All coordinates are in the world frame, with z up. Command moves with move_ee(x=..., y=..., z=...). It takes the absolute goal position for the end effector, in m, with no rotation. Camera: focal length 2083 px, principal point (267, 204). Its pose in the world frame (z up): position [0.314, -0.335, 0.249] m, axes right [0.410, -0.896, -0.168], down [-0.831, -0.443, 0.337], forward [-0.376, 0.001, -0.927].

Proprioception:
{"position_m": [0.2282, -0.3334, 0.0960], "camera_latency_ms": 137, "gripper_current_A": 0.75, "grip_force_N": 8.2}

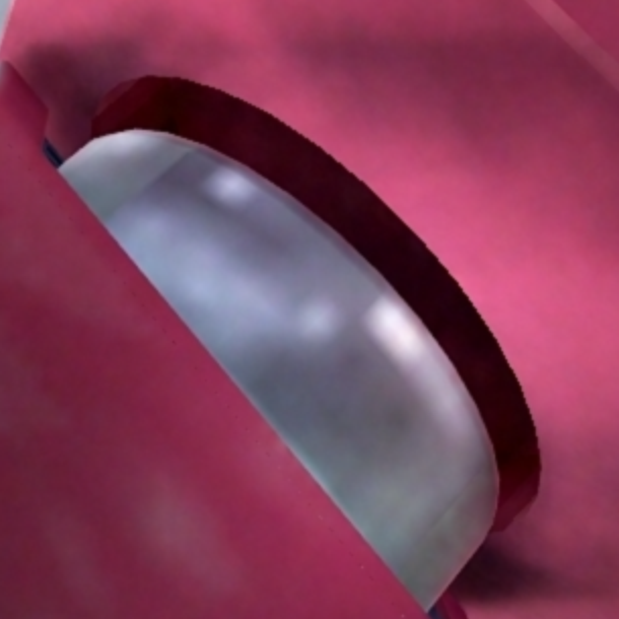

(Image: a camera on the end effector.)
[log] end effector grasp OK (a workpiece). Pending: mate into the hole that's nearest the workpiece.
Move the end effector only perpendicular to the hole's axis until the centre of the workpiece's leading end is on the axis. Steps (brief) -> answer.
Now at [0.2282, -0.3334, 0.0960]
Move by [0.0023, 0.0001, 0.0020]
x: 0.2282 + 0.0023 = 0.2305
y: -0.3334 + 0.0001 = -0.3333
z: 0.0960 + 0.0020 = 0.0980
Final answer: move_ee(x=0.2305, y=-0.3333, z=0.0980)
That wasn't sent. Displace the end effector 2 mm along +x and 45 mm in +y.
move_ee(x=0.2302, y=-0.2884, z=0.0960)
